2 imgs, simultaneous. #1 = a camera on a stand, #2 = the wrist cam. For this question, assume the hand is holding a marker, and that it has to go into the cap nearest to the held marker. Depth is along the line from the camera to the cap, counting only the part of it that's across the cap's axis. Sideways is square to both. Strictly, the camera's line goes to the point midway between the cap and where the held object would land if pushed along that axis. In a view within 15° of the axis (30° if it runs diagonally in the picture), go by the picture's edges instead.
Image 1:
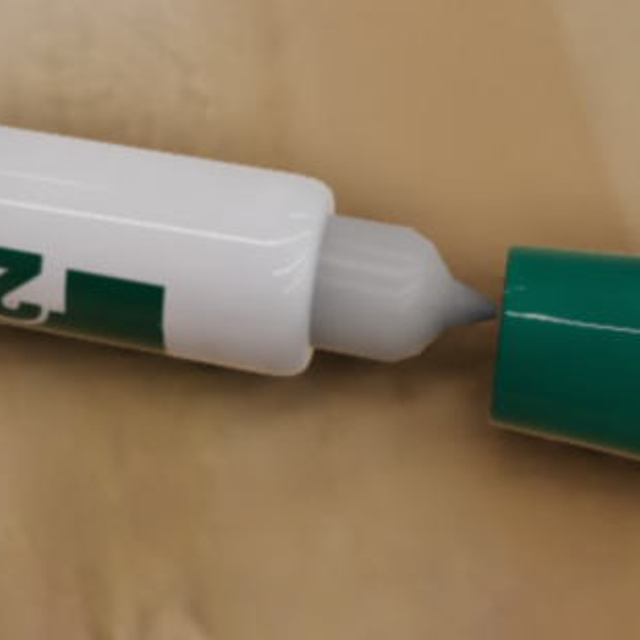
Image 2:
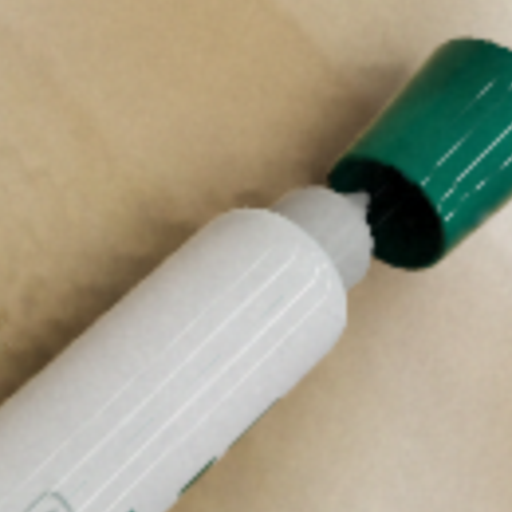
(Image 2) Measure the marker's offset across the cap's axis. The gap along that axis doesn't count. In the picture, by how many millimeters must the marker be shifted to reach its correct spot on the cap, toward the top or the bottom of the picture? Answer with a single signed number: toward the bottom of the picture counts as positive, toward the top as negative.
+2.8 mm
